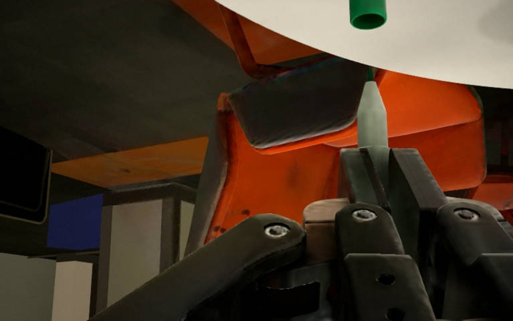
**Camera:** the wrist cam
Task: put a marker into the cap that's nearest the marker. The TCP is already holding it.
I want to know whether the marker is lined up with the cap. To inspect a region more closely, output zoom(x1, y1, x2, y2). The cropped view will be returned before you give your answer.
zoom(280, 0, 490, 210)
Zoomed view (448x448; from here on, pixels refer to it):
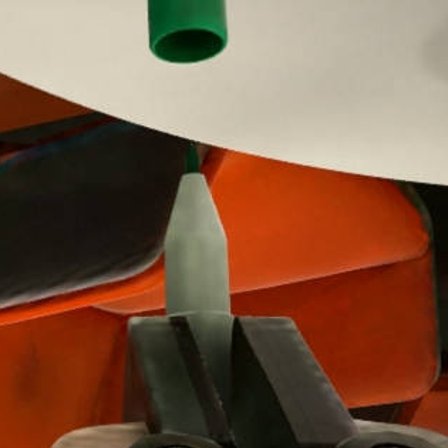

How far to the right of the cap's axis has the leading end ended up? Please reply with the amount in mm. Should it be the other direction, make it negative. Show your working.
Leading end at (191, 140), cap at (188, 46)
Gap along the axis ≈ 13.3 mm
Pushed straight in, it lands at (187, 52)
Its miss has a component of 1.8 px to the left
Scale that way ≈ 7.34 px/mm
Offset = 1.8 / 7.34 = 0.2 mm
=> -0.2

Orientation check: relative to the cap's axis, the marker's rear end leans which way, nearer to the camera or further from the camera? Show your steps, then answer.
If it were straight, the marker would be seen about 66° from end-on
It's seen about 71° from end-on
Its rear end leans 71 - 66 = 5° further from the camera, so its leading end points nearer to the camera
=> further

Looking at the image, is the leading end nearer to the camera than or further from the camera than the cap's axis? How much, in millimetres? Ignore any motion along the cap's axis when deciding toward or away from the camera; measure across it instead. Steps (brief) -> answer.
Leading end at (191, 140), cap at (188, 46)
Gap along the axis ≈ 13.3 mm
Pushed straight in, it lands at (187, 52)
Its miss has a component of 6.6 px further from the camera
Scale that way ≈ 3.44 px/mm
Offset = 6.6 / 3.44 = 1.9 mm
=> further, 1.9 mm

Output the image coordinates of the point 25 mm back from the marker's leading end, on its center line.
(198, 320)

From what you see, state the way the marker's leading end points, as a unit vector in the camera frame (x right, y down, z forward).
[0.00, -0.98, 0.18]

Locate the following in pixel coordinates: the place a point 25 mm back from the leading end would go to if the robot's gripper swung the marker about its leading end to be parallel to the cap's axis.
(199, 316)
